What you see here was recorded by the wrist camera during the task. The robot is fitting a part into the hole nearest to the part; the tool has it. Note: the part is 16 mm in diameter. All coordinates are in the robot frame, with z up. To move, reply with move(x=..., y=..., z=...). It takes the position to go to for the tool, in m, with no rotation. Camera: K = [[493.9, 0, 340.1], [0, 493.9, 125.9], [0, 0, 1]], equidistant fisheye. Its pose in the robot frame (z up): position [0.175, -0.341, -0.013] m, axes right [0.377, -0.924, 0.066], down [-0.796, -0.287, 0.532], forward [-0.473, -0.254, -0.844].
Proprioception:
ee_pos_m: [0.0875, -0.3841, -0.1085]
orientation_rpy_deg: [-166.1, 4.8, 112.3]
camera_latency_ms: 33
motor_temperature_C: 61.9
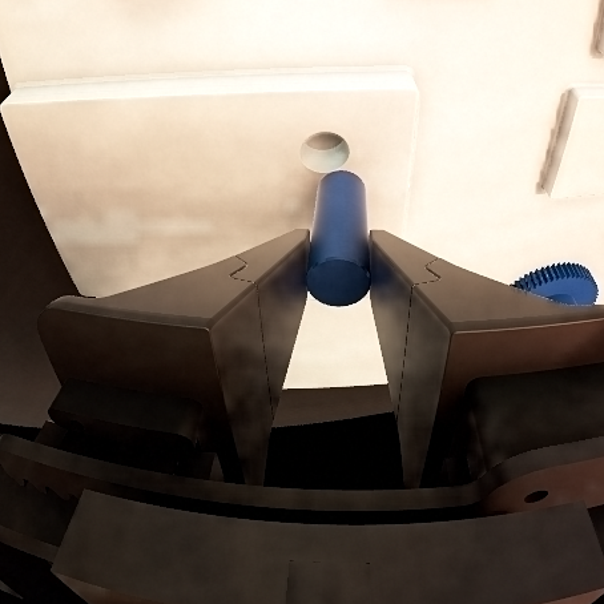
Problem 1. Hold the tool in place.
move(x=0.0875, y=-0.3841, z=-0.1085)
